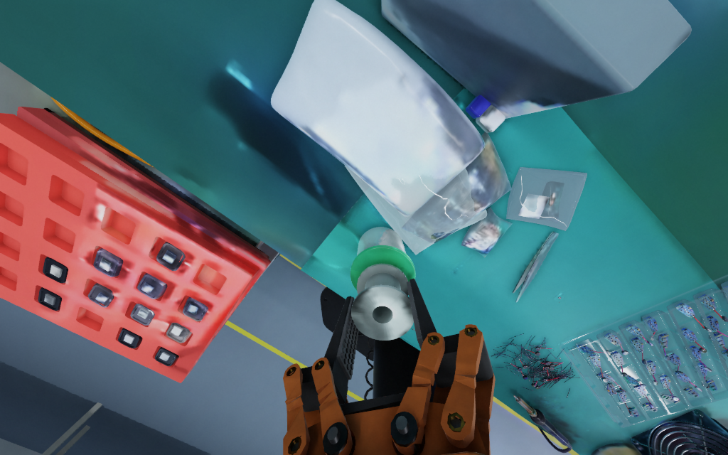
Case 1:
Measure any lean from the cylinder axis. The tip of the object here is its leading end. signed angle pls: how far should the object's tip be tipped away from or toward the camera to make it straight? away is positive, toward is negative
-6°

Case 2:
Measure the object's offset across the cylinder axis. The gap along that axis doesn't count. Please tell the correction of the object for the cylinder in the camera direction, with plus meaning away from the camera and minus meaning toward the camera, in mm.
-5 mm

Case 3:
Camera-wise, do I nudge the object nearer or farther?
nearer

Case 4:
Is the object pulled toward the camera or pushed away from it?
pushed
